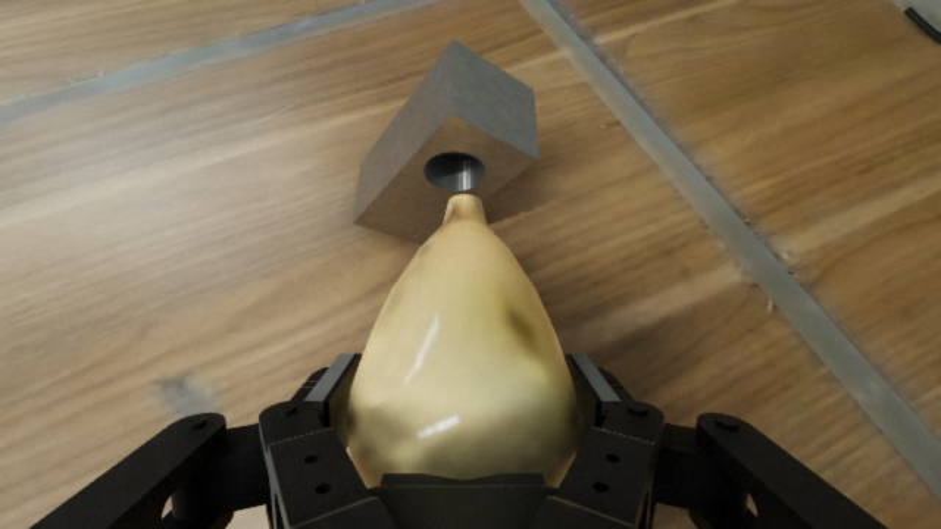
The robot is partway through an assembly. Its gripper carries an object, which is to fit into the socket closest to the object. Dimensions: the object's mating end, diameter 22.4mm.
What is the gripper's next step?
Tilt the object's back end 7.6° to the near side, pivoting on its leading end. Move the object 4 mm left. Then push it straight in.
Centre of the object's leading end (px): [465, 199]
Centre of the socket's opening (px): [454, 172]
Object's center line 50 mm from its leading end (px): [463, 336]
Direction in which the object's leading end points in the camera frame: [0.00, -0.95, 0.31]
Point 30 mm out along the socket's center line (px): [453, 242]

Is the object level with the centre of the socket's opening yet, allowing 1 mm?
No
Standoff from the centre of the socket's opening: 12 mm
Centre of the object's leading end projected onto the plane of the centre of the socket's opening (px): [465, 172]
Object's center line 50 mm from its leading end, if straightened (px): [464, 332]
